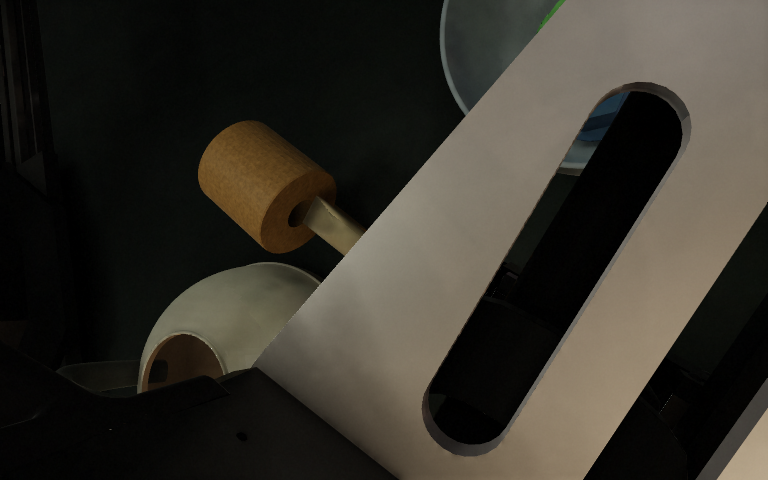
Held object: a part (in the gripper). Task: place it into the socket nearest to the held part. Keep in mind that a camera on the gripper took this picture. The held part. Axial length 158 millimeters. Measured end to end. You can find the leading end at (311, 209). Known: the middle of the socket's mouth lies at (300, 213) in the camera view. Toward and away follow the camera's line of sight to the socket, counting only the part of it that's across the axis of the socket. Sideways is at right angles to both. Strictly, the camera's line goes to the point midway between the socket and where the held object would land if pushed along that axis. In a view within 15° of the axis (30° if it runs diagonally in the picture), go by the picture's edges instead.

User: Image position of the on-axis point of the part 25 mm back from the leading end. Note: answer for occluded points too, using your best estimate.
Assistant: (344, 236)
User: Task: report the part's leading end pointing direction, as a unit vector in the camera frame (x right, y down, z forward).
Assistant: [-0.62, -0.46, 0.63]
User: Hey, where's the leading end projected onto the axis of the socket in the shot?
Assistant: (302, 215)
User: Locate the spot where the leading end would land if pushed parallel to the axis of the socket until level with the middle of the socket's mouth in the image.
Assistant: (309, 207)
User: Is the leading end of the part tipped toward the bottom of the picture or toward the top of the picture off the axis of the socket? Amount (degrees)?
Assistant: down, 1°
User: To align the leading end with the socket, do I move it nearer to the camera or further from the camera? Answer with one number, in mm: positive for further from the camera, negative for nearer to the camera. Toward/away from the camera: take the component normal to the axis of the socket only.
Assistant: -2.4
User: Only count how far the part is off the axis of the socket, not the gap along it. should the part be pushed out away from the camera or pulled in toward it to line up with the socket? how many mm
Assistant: pulled in toward the camera, 2.4 mm
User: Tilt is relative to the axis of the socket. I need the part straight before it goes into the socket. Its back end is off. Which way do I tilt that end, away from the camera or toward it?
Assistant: Away from the camera.
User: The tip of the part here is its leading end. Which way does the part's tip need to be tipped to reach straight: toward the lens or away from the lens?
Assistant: Toward the lens, by 14°.
